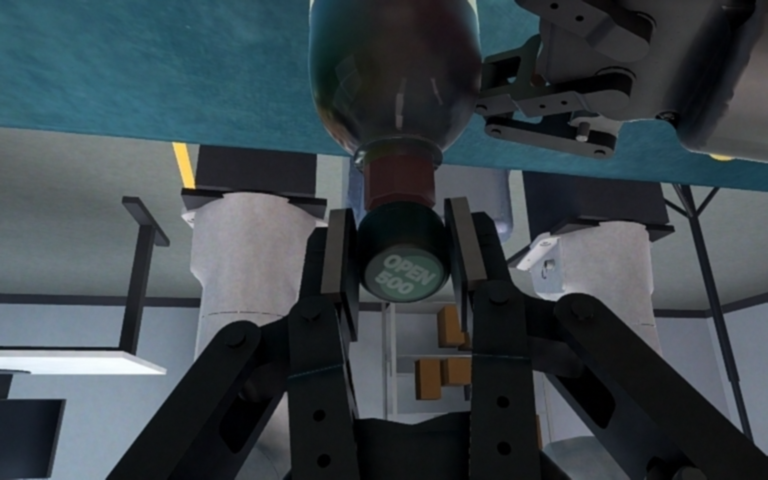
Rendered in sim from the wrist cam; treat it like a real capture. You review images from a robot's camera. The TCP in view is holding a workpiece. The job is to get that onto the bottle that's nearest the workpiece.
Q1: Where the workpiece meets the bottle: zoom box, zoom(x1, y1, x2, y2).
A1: zoom(320, 190, 470, 340)
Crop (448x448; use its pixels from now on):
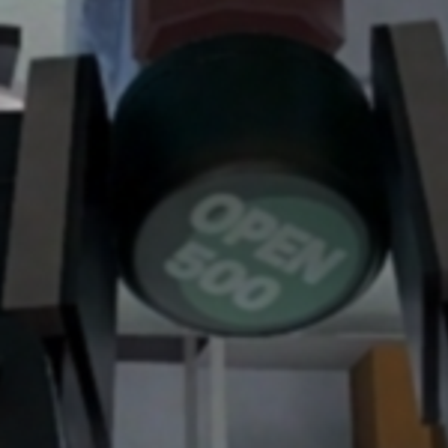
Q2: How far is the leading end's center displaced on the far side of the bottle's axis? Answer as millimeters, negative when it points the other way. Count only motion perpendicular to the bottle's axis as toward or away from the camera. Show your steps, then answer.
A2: Leading end at x=241, y=134, bottle at x=237, y=50
Gap along the axis ≈ 10.2 mm
Pushed straight on, it lands at x=239, y=51
Its miss has a component of 0.9 px away from the camera
Scale that way ≈ 3.58 px/mm
Offset = 0.9 / 3.58 = 0.3 mm
Final answer: +0.3
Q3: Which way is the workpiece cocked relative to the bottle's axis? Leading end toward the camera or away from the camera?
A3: Away
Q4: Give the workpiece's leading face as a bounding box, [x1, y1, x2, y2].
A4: [110, 29, 373, 226]
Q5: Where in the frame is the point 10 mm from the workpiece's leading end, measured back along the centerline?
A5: x=246, y=196
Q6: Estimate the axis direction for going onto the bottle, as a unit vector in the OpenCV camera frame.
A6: [-0.01, -0.94, 0.35]
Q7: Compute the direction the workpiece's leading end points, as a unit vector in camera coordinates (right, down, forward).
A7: [-0.02, -0.68, 0.74]
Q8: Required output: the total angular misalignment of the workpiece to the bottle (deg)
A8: 27
